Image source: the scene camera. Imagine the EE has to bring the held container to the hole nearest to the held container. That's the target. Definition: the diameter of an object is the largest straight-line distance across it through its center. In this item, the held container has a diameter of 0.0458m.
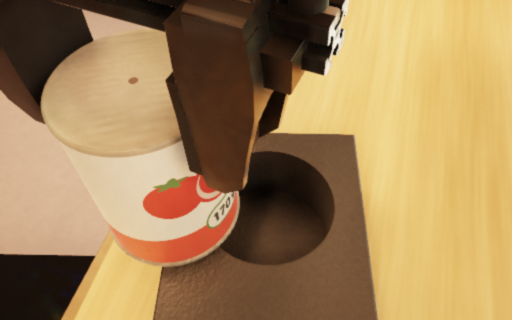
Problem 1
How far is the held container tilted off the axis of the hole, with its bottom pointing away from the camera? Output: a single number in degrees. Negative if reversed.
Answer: -1.0

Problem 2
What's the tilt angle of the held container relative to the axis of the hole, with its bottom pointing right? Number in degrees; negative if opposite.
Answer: 1.3
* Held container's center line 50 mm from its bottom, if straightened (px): [145, 107]
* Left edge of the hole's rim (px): [201, 212]
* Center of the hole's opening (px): [267, 203]

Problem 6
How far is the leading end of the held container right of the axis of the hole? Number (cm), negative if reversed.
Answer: -3.28

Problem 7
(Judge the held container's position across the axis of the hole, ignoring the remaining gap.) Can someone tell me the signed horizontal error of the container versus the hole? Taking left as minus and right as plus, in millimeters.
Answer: -32.8 mm
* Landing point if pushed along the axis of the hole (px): [175, 210]
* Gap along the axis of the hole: 0.21 cm
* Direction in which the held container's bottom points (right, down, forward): [0.04, 0.62, 0.78]
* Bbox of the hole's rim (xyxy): [201, 151, 334, 265]
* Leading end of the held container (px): [175, 207]
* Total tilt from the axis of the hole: 1.6°
